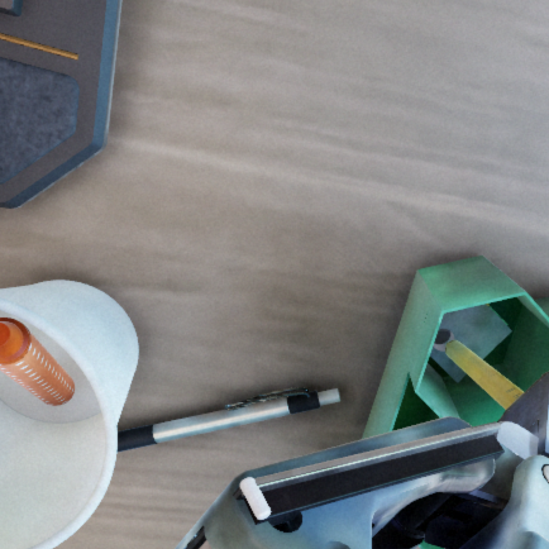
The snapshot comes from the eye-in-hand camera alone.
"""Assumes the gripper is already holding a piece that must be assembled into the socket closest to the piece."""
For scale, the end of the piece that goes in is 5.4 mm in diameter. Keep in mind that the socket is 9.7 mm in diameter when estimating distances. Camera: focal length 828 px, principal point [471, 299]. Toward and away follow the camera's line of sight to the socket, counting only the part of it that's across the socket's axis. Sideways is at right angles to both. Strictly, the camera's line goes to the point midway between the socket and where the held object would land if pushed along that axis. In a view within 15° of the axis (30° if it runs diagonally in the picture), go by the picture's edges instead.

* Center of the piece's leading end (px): [446, 342]
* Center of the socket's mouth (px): [443, 339]
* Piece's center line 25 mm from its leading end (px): [459, 353]
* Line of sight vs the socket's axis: 16 deg
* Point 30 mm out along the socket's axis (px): [453, 358]
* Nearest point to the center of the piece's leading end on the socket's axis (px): [447, 347]
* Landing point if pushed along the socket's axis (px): [442, 335]
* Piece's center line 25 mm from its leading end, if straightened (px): [456, 359]
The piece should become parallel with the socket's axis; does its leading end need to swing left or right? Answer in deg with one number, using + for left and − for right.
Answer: -5
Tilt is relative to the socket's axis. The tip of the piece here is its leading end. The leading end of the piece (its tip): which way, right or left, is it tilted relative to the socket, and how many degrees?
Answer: Left, 5°
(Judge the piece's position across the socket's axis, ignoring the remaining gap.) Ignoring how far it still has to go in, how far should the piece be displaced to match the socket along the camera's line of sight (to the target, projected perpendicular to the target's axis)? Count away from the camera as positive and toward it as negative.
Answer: +1.7 mm
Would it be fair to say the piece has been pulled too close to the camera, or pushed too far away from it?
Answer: pulled
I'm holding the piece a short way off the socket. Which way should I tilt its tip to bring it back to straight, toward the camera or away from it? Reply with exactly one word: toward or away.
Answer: toward
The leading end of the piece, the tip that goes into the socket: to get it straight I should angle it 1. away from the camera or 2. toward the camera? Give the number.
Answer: 2
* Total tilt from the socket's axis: 6 deg
